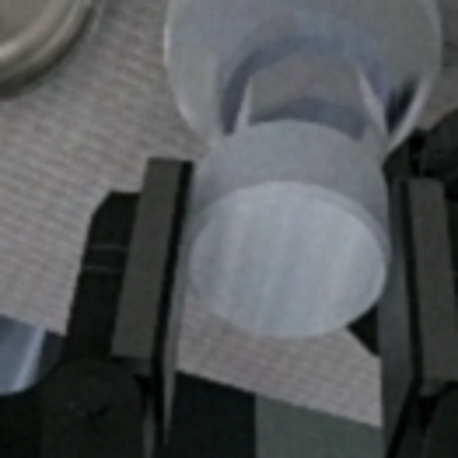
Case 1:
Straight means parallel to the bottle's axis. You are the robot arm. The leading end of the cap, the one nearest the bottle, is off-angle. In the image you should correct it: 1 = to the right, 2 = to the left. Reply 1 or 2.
2

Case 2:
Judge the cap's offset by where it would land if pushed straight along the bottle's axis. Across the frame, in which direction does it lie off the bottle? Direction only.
left

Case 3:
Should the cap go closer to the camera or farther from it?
Closer
